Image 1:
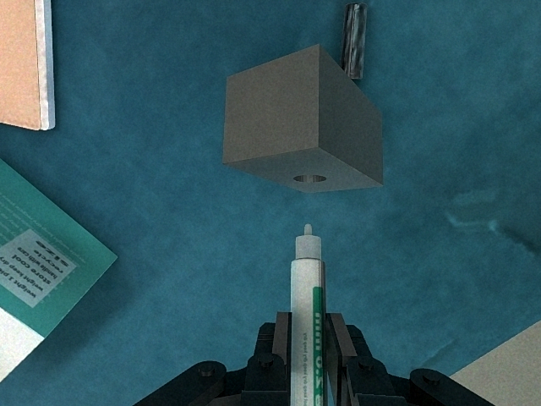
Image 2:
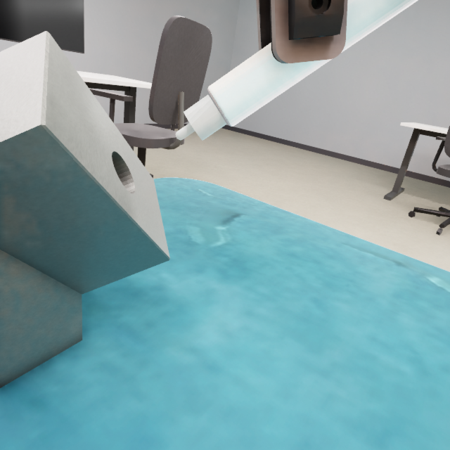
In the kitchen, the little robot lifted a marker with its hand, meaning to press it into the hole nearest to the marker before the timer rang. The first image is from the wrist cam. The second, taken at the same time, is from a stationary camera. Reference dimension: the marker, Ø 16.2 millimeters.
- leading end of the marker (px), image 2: (176, 137)
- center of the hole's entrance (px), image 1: (309, 178)
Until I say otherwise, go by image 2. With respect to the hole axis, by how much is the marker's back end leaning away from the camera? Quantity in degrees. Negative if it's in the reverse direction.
-1.5
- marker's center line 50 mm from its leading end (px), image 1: (308, 330)
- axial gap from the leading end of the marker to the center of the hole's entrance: 24.1 mm
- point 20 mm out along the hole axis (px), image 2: (171, 153)
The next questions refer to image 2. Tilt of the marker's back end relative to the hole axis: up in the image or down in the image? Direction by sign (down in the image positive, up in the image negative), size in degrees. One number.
-11.5
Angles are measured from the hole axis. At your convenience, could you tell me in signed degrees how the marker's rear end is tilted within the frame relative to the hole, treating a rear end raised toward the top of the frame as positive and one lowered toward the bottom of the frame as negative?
+11.5°
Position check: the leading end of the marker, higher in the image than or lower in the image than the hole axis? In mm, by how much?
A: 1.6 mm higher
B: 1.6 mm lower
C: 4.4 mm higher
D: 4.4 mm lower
C
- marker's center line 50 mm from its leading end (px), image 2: (293, 56)
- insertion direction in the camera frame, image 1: [0.03, -0.99, 0.15]
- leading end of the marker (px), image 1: (308, 223)
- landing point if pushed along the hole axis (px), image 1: (308, 176)
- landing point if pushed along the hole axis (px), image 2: (117, 162)
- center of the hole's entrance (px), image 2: (124, 172)
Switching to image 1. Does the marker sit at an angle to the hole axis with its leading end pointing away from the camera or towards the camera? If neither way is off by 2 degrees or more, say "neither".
away
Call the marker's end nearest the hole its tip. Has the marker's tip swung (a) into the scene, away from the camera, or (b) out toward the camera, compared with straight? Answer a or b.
a
